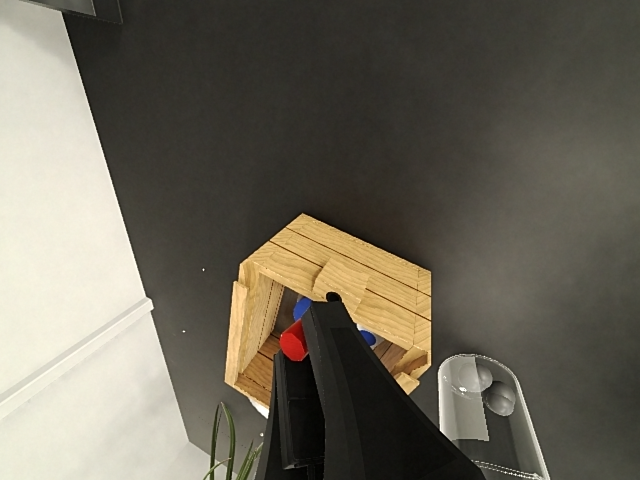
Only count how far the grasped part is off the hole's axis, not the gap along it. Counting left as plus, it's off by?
-4 mm
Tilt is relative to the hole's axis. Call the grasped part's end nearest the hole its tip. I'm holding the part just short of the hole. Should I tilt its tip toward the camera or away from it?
Toward the camera.
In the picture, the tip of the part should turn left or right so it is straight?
left
